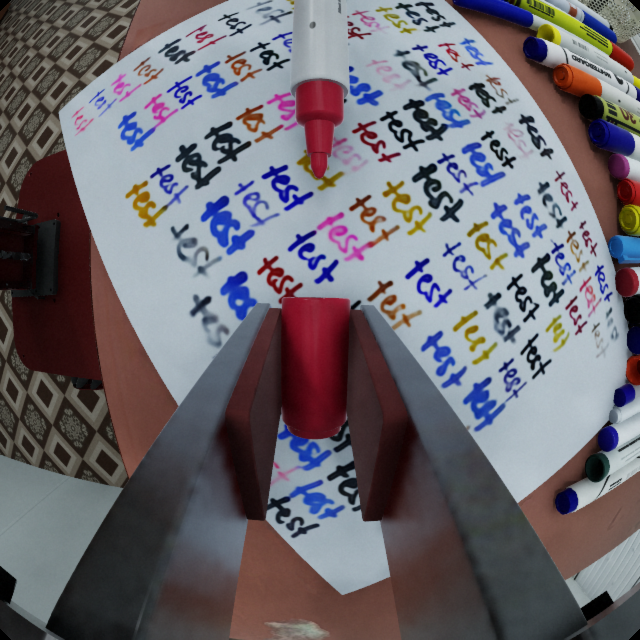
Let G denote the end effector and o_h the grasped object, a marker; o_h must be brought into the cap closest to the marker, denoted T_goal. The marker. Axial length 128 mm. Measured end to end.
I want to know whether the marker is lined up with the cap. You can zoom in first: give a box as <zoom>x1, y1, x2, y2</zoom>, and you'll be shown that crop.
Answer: <zoom>220, 50, 510, 340</zoom>
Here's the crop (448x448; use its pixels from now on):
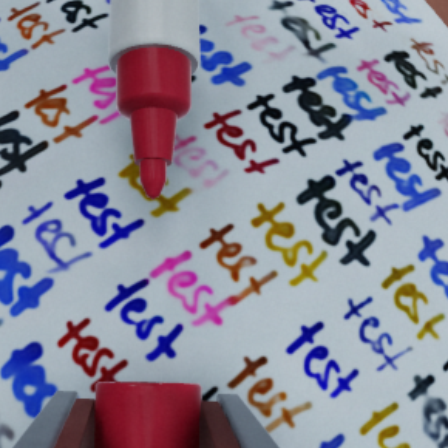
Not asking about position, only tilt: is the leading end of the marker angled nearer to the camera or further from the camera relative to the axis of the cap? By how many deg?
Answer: 8° further
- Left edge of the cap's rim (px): (103, 381)
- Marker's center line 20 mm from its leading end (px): (153, 96)
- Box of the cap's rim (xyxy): [103, 381, 194, 383]
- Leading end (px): (153, 199)
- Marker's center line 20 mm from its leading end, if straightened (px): (155, 103)
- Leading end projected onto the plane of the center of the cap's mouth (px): (149, 382)
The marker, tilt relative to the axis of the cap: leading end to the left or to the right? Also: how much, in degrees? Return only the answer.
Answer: 1° right
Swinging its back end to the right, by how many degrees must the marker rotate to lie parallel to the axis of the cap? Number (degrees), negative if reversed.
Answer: +1
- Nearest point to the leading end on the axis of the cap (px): (152, 190)
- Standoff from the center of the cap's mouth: 31.2 mm
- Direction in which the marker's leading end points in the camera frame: [-0.01, 0.98, 0.22]
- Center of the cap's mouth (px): (148, 382)
